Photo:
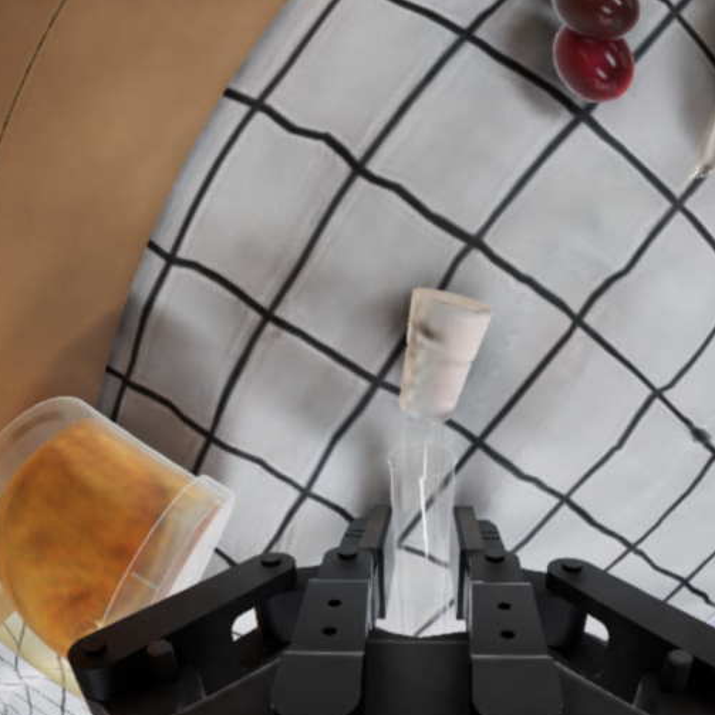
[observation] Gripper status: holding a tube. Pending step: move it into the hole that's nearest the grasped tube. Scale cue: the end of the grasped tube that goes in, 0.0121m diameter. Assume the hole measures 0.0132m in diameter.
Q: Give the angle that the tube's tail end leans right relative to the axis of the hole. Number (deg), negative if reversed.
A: 13
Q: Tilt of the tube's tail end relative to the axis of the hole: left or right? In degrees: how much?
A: right, 13°
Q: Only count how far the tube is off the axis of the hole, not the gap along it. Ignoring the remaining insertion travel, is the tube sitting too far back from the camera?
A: Yes.
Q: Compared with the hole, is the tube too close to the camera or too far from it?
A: Too far
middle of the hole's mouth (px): (424, 410)
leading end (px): (422, 418)
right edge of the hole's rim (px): (448, 416)
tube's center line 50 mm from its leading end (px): (422, 556)
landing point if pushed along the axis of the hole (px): (425, 407)
